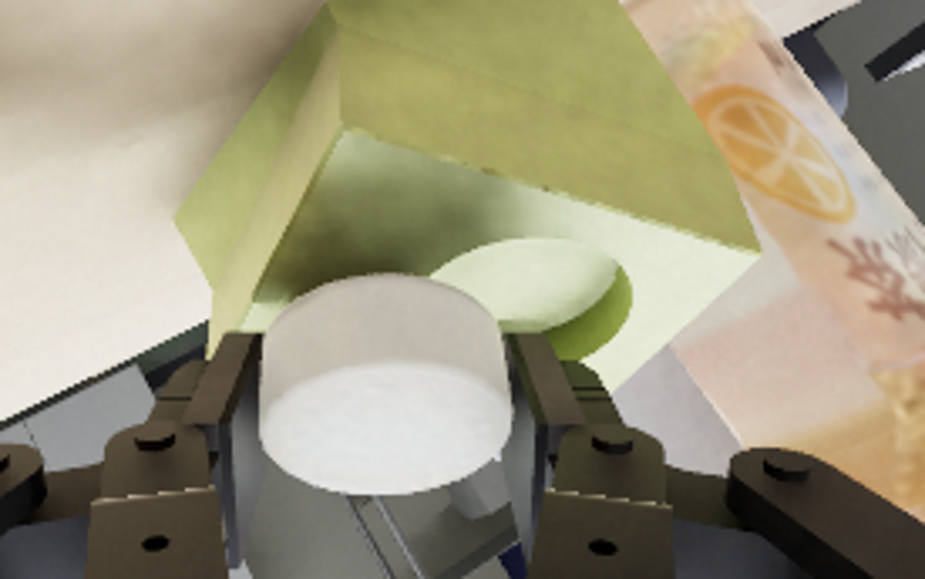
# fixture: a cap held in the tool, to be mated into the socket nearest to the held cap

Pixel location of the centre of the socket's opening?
(519, 314)
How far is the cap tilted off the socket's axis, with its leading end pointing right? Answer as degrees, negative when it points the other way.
0
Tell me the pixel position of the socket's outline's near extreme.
(517, 238)
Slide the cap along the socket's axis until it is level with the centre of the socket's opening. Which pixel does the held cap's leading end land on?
(377, 286)
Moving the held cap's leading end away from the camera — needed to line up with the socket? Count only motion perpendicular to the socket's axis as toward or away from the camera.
yes
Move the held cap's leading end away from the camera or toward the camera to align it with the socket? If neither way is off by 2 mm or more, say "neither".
away
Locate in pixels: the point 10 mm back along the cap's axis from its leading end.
(384, 400)
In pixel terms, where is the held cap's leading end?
(381, 349)
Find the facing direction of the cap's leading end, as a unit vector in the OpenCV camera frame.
[-0.03, -0.78, 0.62]
